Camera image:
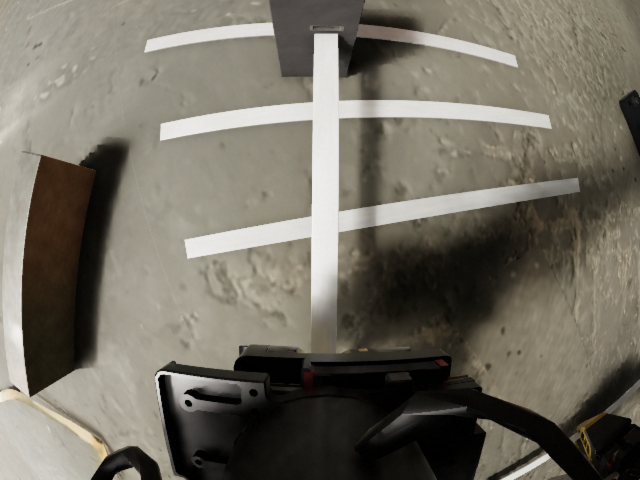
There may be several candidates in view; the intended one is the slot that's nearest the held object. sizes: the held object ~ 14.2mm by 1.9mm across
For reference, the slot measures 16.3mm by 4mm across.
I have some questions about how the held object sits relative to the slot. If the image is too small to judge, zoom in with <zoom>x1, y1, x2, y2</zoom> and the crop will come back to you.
<zoom>280, 0, 380, 100</zoom>
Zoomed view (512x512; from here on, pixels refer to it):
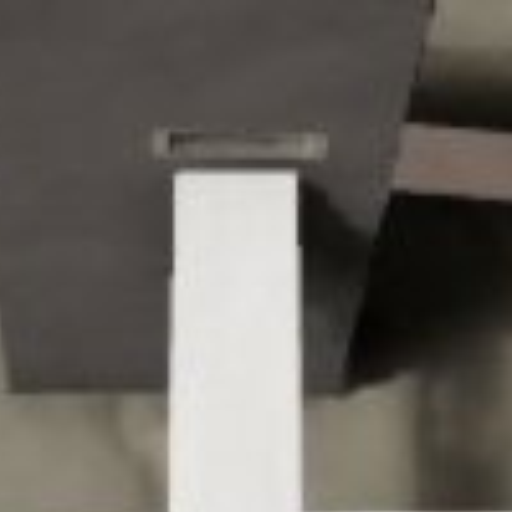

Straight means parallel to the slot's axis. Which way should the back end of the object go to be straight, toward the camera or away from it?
Toward the camera, by 3°.

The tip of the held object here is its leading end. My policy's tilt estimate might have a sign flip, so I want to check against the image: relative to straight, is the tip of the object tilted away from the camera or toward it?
The tip is tilted toward the camera.

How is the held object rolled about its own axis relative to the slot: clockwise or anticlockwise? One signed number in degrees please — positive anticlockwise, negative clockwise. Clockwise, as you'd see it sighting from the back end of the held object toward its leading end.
4

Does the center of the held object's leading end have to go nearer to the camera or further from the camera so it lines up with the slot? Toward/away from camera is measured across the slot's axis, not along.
nearer

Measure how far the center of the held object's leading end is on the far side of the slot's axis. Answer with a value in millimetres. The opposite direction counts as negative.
6
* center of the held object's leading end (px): (236, 176)
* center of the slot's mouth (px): (239, 144)
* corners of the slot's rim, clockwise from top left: (167, 132), (313, 137), (309, 157), (167, 153)
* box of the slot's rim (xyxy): [167, 132, 313, 157]
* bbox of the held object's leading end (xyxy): [175, 172, 297, 181]
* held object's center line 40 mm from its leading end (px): (235, 469)
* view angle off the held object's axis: 55 deg
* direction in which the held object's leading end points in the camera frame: [0.01, -1.00, -0.08]
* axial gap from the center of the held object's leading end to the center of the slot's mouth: 1 mm
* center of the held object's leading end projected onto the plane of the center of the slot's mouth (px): (236, 173)
